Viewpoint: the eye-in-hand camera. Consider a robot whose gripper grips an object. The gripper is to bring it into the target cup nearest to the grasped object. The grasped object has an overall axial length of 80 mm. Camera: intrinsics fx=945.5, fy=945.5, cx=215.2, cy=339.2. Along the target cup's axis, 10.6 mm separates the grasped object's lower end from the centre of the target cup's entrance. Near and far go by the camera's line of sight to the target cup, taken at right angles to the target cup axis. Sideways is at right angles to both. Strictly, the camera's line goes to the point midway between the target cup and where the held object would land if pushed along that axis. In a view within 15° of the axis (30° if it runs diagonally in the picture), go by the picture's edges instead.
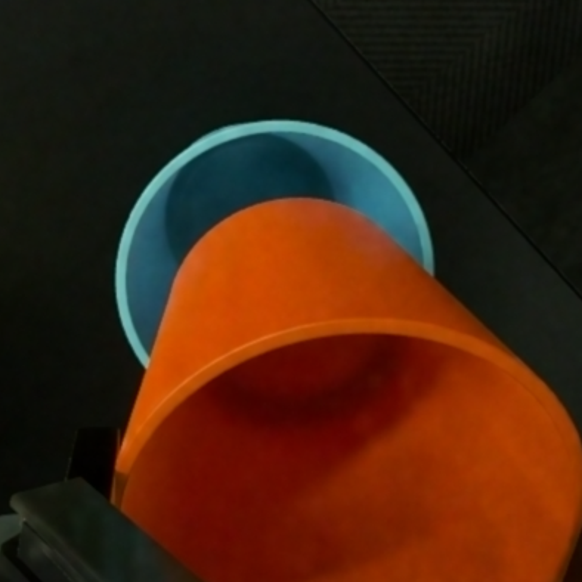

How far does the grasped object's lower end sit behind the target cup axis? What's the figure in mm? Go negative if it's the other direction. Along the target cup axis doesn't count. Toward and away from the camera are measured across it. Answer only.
+4.8

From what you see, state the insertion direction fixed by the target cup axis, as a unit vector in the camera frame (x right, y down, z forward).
[-0.05, -0.34, 0.94]

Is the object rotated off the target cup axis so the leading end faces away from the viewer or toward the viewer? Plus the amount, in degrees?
8 deg toward

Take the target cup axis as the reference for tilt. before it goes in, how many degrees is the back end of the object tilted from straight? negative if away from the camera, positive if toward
-8°

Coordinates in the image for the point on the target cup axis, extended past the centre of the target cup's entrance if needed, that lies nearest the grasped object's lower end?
(281, 295)

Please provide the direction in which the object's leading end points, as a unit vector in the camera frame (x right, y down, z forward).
[-0.04, -0.47, 0.88]

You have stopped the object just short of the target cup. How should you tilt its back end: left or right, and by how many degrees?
Right, 4°

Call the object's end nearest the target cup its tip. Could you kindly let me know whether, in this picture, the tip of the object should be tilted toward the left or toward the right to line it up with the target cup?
The tip should be tilted toward the left.

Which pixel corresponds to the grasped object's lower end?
(291, 312)

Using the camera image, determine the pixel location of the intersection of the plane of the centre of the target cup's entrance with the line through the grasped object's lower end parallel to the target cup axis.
(286, 299)

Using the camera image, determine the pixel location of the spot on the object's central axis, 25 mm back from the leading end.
(304, 365)

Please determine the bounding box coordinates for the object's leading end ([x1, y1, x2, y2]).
[169, 196, 413, 415]
